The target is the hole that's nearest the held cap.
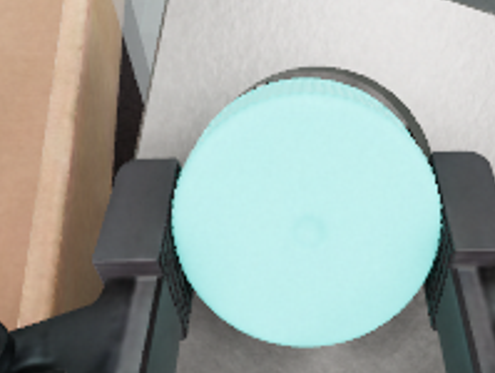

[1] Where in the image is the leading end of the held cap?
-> (307, 203)
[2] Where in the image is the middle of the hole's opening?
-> (319, 190)
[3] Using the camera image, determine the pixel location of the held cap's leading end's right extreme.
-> (426, 203)
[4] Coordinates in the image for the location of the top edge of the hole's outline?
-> (319, 65)
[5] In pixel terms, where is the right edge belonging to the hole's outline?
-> (436, 189)
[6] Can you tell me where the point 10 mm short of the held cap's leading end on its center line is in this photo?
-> (308, 225)
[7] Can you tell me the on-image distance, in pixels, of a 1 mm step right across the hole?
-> 5.9
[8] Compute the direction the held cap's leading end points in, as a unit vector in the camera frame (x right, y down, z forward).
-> [-0.05, -0.35, 0.93]
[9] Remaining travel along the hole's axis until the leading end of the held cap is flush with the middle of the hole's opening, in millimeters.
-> Hard to tell when looking along the axis: probably 10 to 21 mm. A side view would help.
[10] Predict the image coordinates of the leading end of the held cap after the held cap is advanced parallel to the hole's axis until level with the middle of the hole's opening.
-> (300, 194)
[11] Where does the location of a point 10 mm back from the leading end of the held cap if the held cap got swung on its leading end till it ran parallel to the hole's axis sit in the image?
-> (313, 212)
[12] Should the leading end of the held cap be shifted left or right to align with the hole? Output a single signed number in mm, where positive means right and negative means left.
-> +3.1
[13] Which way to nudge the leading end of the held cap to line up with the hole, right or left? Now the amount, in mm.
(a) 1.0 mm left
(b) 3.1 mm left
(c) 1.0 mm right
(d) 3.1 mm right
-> d
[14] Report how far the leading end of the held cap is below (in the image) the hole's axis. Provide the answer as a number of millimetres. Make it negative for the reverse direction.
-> +0.6
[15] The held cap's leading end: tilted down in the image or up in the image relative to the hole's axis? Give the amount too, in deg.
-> up, 9.8 deg
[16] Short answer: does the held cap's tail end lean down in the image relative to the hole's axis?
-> yes
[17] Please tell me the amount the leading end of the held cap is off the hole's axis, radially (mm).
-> 3.2 mm
